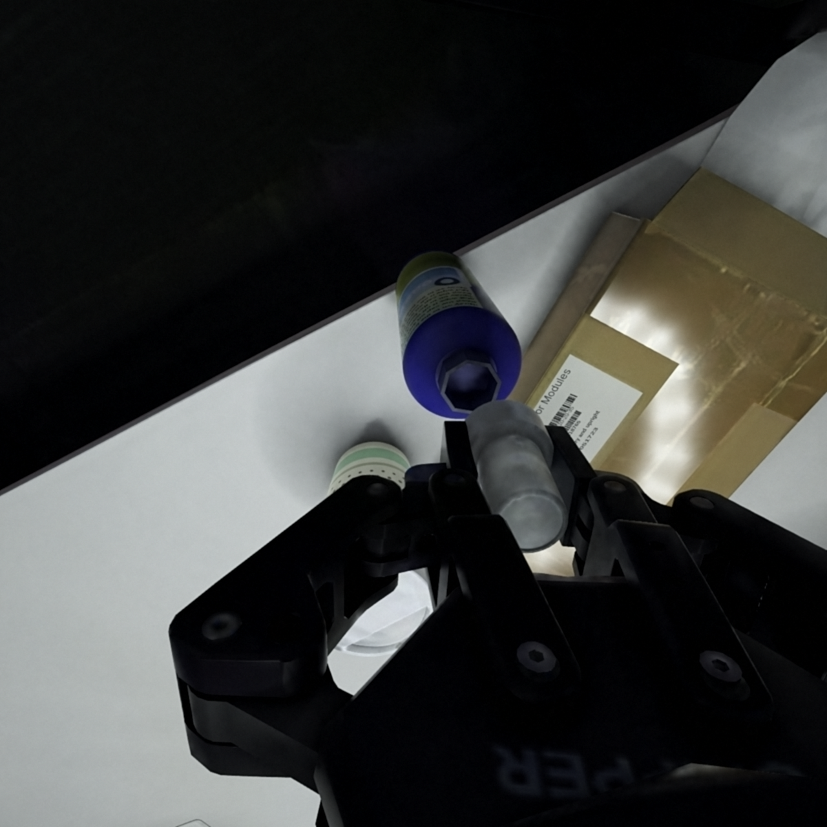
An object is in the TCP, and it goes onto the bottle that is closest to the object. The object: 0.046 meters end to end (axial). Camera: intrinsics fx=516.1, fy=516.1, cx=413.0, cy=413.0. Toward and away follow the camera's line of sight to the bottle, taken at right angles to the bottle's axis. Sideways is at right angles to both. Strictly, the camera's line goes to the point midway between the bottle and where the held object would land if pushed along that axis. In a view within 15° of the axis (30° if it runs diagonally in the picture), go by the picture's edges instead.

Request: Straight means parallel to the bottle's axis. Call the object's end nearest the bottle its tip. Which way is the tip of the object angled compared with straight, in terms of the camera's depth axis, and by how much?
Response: Away from the camera, 4°
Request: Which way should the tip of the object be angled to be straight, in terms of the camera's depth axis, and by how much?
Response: Toward the camera, 4°
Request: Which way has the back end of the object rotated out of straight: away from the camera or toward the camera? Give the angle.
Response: Toward the camera, 4°
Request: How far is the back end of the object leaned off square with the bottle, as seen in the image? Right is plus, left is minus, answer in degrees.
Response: -2°
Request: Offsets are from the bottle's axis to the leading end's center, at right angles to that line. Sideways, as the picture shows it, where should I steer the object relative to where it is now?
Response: Further left
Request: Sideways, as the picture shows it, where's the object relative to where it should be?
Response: Too far right
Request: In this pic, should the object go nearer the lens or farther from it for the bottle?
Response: Nearer
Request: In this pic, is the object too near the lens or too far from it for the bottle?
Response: Too far
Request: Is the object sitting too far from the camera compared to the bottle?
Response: Yes
